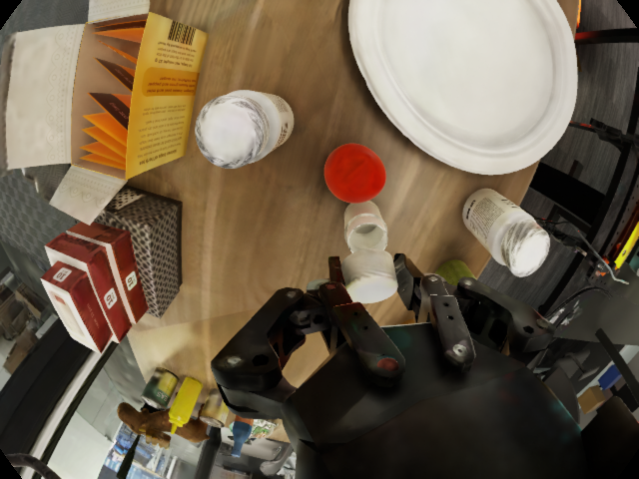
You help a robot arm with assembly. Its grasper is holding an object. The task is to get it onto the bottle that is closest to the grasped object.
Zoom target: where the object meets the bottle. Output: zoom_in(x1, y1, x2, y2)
zoom_in(300, 200, 420, 320)
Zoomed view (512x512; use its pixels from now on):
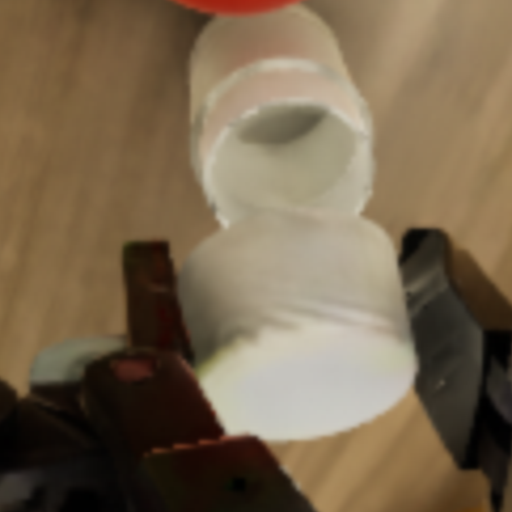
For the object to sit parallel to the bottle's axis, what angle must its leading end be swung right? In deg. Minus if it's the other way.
+0.1
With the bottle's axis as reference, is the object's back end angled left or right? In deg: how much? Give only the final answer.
Right, 0.1°
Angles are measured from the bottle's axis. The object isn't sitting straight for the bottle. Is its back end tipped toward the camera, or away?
Away
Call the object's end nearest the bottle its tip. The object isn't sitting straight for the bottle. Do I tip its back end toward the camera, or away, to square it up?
Toward
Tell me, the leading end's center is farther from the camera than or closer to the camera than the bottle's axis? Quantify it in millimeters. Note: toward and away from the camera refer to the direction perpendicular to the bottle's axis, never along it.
Farther, 0.1 mm
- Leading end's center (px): (286, 275)
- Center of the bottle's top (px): (289, 177)
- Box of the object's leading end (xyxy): [177, 206, 394, 334]
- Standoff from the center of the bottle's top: 28.8 mm
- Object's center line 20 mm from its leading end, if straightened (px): (299, 358)
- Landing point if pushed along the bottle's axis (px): (271, 181)
